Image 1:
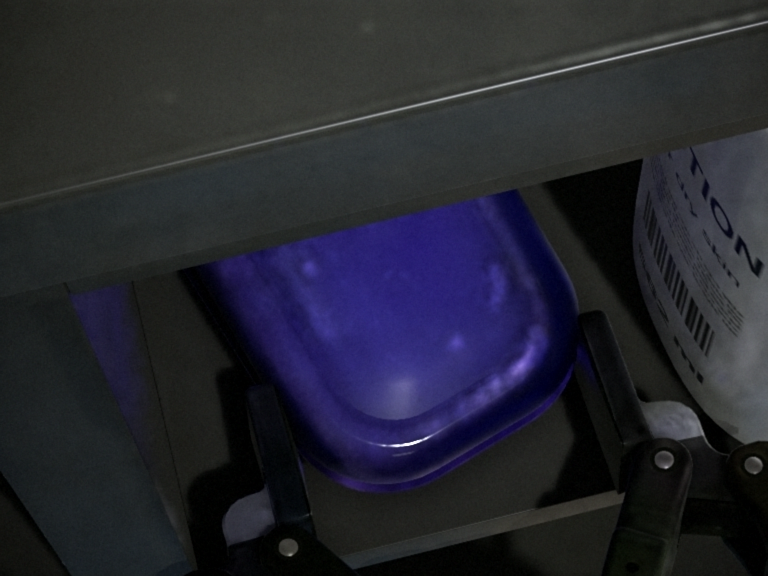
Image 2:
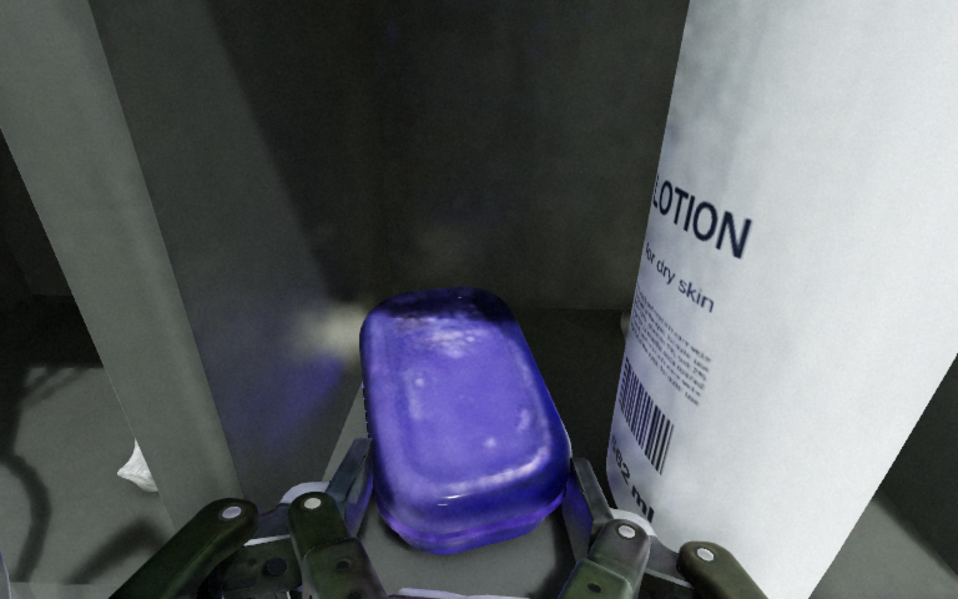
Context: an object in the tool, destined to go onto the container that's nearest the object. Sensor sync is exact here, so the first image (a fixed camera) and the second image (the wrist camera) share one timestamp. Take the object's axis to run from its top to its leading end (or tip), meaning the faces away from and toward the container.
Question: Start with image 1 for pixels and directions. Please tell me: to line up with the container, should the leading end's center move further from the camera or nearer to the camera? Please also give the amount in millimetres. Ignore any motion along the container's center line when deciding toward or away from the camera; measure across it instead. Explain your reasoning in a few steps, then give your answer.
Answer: Image 1: leading end at (359, 233), container at (358, 253)
Image 2: leading end at (455, 389), container at (454, 416)
Let g be the gap along the axis, d the offset away from image 1's camera, and s the offset to the right in image 1
s ≈ 0.8 mm
In image 1 it looks 4.3 mm out along the axis: 0.31 g + 0.95 d = 4.3
In image 2 it looks 10.9 mm out along the axis: 0.74 g + 0.65 d - 0.16 s = 10.9
Solving: g = 15.3 mm, d = -0.5 mm
Answer: 0.5 mm further

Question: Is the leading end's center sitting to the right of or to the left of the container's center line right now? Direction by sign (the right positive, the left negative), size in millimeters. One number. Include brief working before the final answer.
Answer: Leading end at (359, 233), container at (358, 253)
Gap along the axis ≈ 15.1 mm
Pushed straight on, it lands at (361, 254)
Its miss has a component of 3.3 px to the right
Scale that way ≈ 4.33 px/mm
Offset = 3.3 / 4.33 = 0.8 mm
Answer: 0.8

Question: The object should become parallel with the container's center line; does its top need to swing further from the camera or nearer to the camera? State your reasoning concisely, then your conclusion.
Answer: Leading end at (359, 233)
10 mm back along its center line: (364, 230)
If it were straight, that would be at (358, 219)
The difference has a component of 10.4 px nearer to the camera
At about 4.27 px/mm, that's 10.4 / 4.27 = 2.4 mm
Its top leans asin(2.4 / 10) = 14° that way, so its leading end points further from the camera
Answer: Further

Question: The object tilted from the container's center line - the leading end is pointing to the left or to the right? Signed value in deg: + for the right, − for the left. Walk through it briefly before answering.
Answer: Leading end at (359, 233)
10 mm back along its center line: (364, 230)
If it were straight, that would be at (358, 219)
The difference has a component of 4.7 px to the right
At about 4.5 px/mm, that's 4.7 / 4.5 = 1.0 mm
Its top leans asin(1.0 / 10) = 6° that way, so its leading end points to the left
Answer: -6

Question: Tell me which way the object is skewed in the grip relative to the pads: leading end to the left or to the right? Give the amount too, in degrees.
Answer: 0°
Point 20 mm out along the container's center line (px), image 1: (355, 225)
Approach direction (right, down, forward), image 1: [0.02, 0.29, 0.96]
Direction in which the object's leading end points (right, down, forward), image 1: [-0.11, 0.06, 0.99]
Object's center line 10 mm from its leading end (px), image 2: (456, 373)
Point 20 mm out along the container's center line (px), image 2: (453, 378)
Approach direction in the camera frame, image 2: [-0.01, 0.88, 0.47]
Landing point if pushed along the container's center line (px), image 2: (455, 417)
